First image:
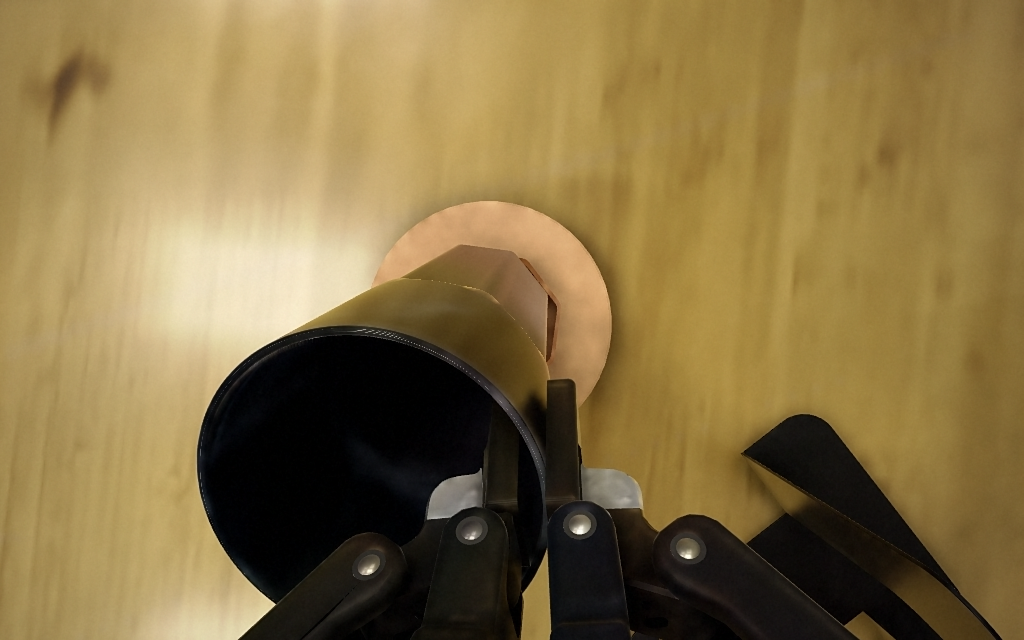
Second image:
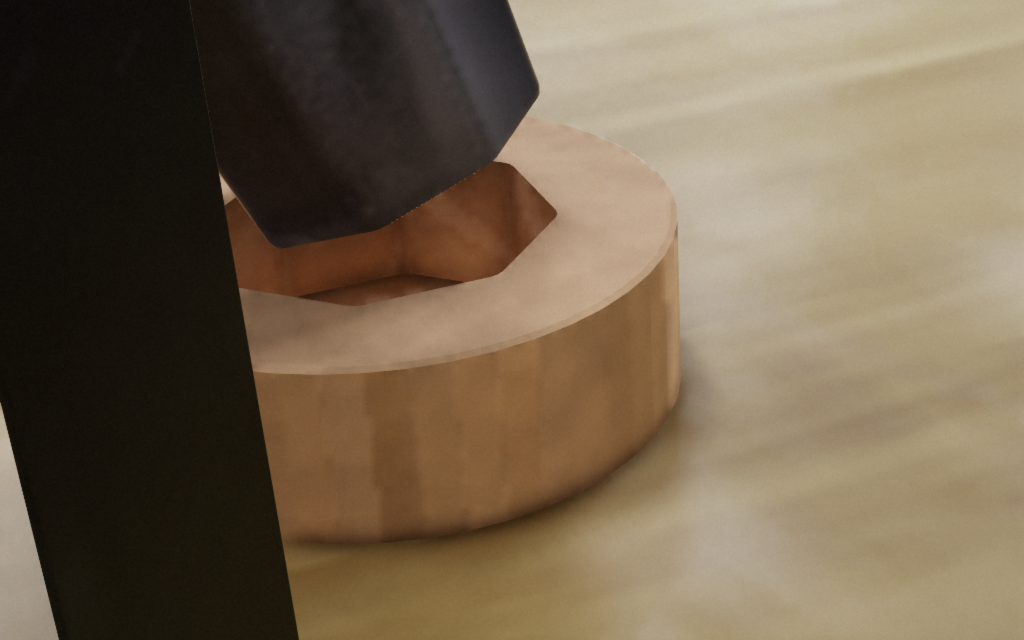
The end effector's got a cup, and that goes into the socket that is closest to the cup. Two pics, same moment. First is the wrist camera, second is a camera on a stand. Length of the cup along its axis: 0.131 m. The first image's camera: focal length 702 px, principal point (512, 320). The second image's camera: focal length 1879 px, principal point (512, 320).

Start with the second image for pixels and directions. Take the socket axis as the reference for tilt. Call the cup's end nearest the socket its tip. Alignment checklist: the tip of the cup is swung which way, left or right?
right
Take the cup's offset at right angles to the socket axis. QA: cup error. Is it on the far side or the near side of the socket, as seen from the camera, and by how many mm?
Far side, 4.4 mm
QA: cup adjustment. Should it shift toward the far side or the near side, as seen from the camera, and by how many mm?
Near side, 4.4 mm
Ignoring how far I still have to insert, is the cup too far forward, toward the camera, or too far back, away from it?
It's too far back.
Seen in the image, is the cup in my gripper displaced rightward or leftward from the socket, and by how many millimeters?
Rightward, 4.1 mm
